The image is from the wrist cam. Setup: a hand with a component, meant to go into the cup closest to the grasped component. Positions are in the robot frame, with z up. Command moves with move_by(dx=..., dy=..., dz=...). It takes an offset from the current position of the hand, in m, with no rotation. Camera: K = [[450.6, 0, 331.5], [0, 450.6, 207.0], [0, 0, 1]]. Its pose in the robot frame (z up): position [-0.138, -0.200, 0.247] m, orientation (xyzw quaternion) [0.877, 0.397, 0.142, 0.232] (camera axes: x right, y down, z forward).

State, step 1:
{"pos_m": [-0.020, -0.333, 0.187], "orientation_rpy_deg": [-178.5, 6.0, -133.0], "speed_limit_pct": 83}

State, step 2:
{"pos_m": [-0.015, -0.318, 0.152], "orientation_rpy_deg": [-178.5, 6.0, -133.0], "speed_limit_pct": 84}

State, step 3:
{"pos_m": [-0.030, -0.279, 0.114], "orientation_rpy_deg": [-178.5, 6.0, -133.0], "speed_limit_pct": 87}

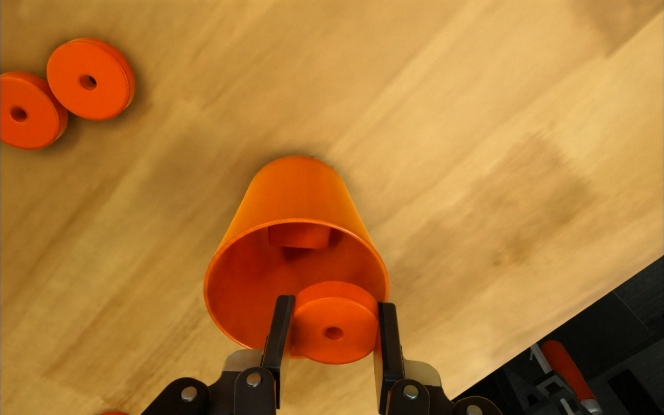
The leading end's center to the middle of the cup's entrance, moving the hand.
move_by(dx=-0.010, dy=-0.011, dz=-0.012)
